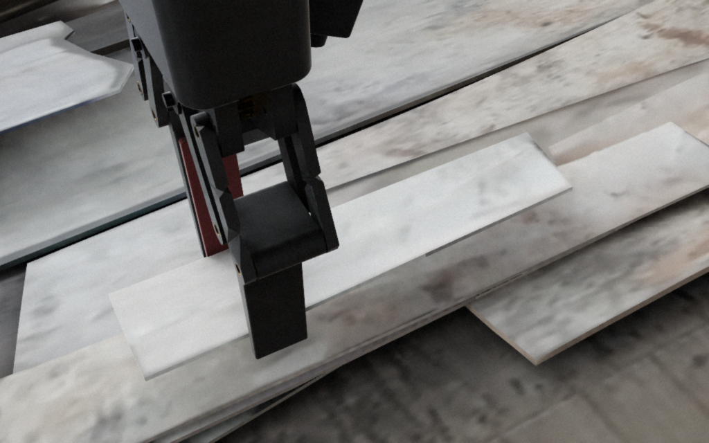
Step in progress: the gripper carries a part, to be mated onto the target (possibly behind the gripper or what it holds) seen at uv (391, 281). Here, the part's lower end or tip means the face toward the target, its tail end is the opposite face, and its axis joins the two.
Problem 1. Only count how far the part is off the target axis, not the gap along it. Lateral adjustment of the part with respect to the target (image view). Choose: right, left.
Right

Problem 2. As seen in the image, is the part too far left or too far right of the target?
Too far left

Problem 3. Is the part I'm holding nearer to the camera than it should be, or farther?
It's farther than it should be.

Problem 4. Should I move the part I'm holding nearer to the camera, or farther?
I should move it nearer.

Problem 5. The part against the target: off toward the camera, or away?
away
